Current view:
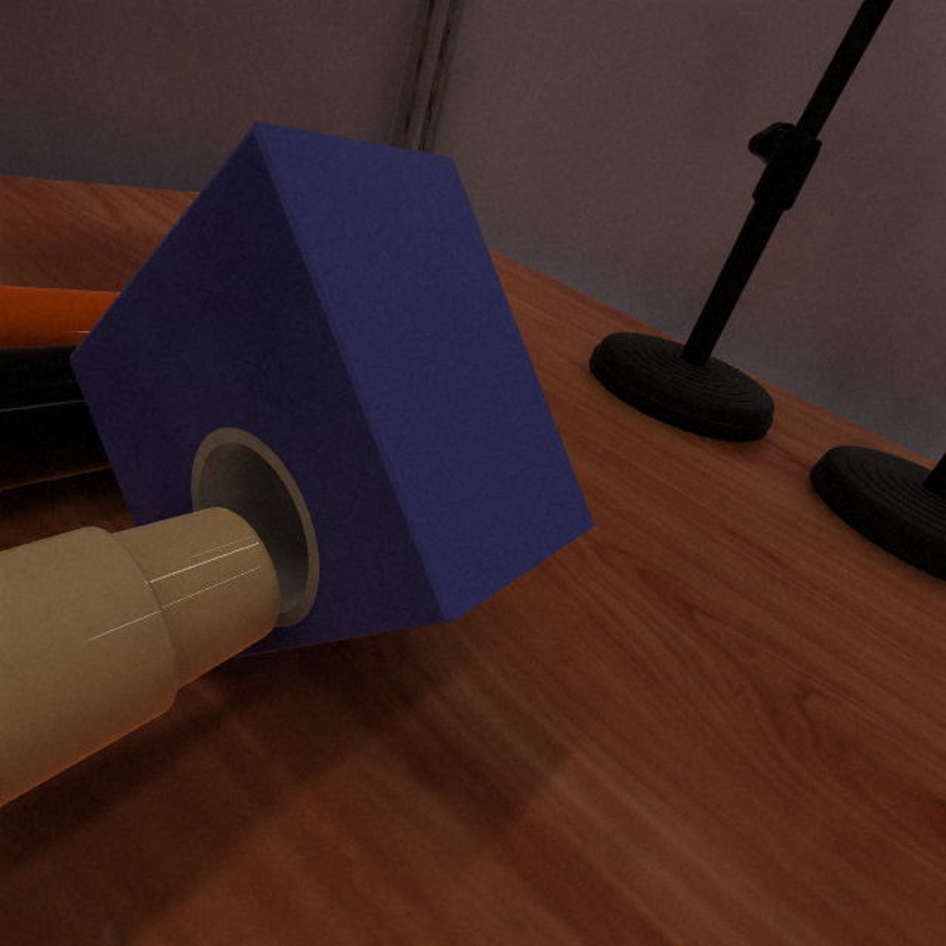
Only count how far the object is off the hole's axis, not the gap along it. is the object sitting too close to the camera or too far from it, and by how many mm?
too far from the camera, 3.7 mm
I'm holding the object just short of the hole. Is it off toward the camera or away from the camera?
It's off away from the camera.
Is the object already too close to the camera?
No
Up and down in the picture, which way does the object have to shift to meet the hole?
Up
